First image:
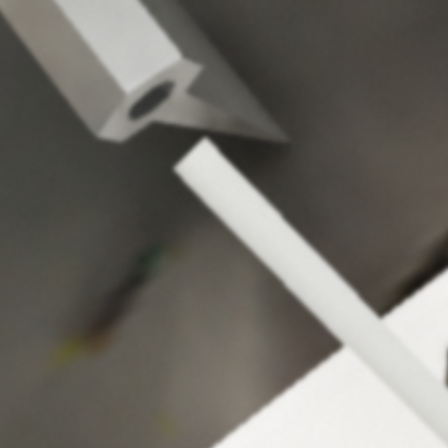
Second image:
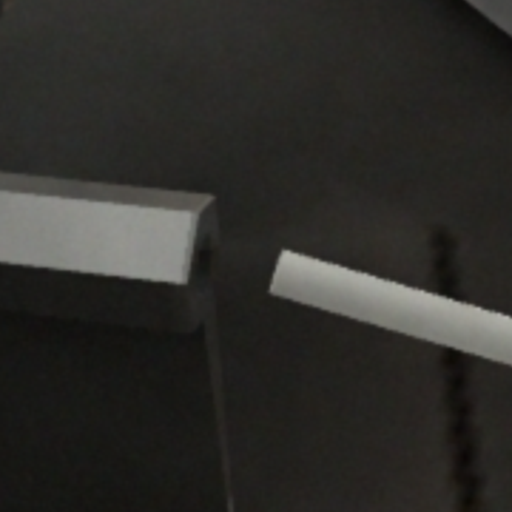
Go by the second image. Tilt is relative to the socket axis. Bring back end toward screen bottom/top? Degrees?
Toward screen top, 10°
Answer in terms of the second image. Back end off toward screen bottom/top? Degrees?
Toward screen bottom, 10°
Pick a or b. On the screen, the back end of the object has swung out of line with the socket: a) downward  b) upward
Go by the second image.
a
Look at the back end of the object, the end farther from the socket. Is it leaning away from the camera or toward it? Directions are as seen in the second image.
Away
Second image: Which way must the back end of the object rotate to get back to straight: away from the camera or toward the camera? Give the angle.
Toward the camera, 14°
